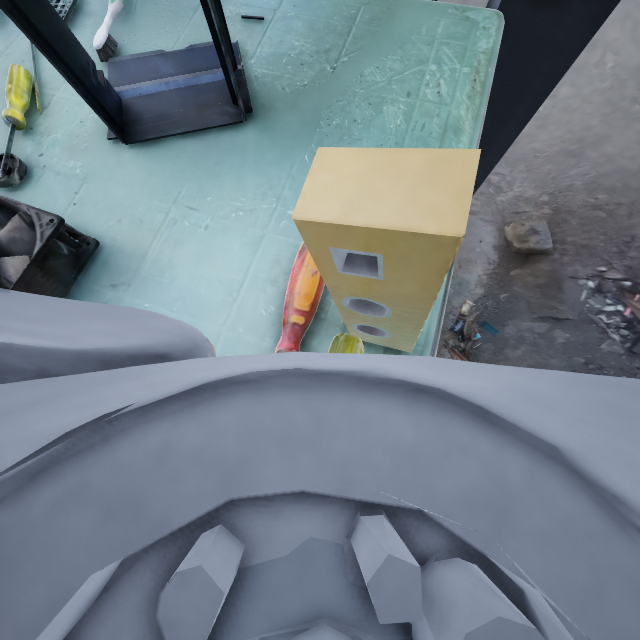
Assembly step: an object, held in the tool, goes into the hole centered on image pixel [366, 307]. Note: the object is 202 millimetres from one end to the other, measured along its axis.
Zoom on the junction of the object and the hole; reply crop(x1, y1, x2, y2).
crop(320, 260, 430, 370)
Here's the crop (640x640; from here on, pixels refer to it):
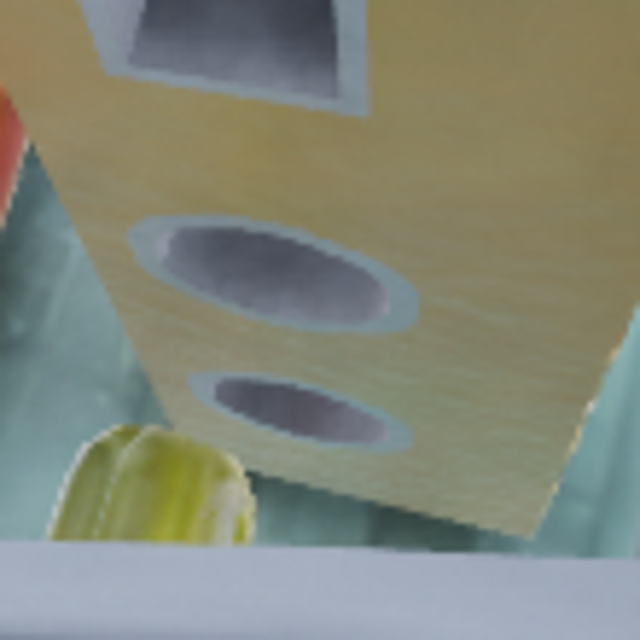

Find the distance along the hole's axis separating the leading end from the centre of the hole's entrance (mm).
14 mm

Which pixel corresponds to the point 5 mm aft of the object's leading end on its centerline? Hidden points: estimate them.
[161, 497]

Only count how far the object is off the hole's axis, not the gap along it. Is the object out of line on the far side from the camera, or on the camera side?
On the far side from the camera, 16 mm.

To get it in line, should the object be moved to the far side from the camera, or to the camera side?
To the camera side, 16 mm.

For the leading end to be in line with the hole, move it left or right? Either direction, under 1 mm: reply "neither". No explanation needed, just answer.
Right

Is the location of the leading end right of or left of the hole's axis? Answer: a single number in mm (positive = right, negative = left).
-4

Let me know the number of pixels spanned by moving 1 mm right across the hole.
11.2

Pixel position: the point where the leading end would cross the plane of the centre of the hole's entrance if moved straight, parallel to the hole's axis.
[214, 315]

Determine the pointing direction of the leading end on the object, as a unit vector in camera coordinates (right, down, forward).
[0.31, -0.91, 0.28]

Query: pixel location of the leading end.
[176, 449]

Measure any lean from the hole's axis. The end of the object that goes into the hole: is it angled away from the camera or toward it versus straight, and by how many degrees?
Away from the camera, 3°

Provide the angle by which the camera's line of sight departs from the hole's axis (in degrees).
71°

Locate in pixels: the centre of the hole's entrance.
[270, 277]
